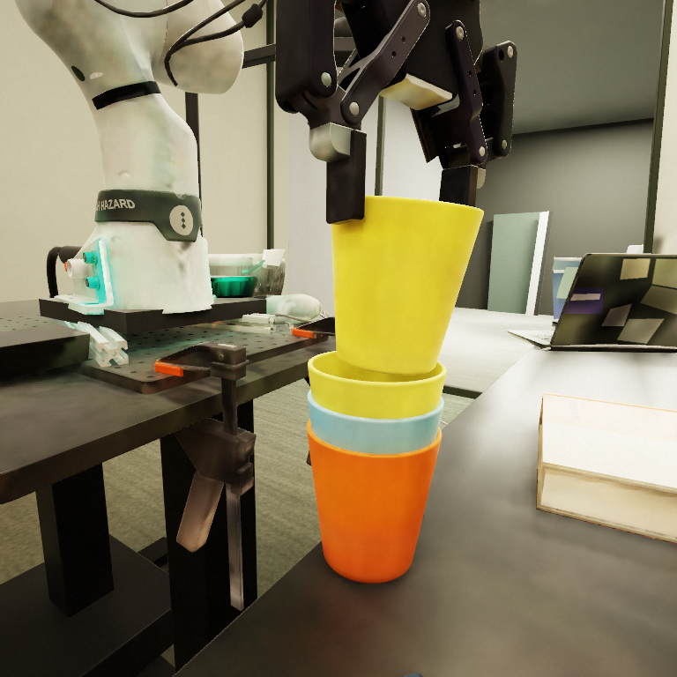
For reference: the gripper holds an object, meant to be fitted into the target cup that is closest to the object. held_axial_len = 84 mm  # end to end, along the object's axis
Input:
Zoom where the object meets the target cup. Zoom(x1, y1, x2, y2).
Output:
zoom(260, 150, 510, 400)
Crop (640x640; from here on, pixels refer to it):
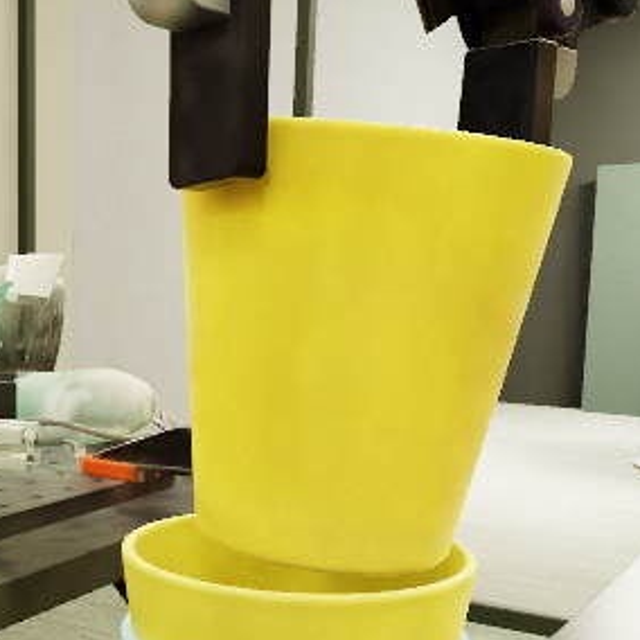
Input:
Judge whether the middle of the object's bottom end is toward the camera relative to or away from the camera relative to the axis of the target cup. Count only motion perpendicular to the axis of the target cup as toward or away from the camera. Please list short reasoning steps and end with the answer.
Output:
Lower end at [320, 538], target cup at [297, 546]
Gap along the axis ≈ 3.0 mm
Pushed straight in, it lands at [319, 551]
Its miss has a component of 3.9 px toward the camera
Scale that way ≈ 1.09 px/mm
Offset = 3.9 / 1.09 = 3.6 mm
Answer: toward
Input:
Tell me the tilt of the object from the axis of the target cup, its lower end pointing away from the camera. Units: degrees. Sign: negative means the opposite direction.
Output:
2
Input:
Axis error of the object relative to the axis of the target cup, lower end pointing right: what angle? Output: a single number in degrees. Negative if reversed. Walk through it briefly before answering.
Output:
Lower end at [320, 538]
50 mm back along its center line: [348, 310]
If it were straight, that would be at [331, 309]
The difference has a component of 17.2 px right
At about 4.77 px/mm, that's 17.2 / 4.77 = 3.6 mm
Its top leans asin(3.6 / 50) = 4° that way, so its lower end points left
Answer: -4
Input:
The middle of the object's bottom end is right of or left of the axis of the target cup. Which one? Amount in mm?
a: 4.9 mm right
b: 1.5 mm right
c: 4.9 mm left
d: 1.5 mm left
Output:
a
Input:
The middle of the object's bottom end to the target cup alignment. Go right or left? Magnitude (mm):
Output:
left, 4.9 mm
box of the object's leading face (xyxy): [196, 504, 447, 579]
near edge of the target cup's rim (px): [293, 592]
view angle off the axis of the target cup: 76°
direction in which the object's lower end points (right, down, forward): [-0.10, 0.97, 0.23]
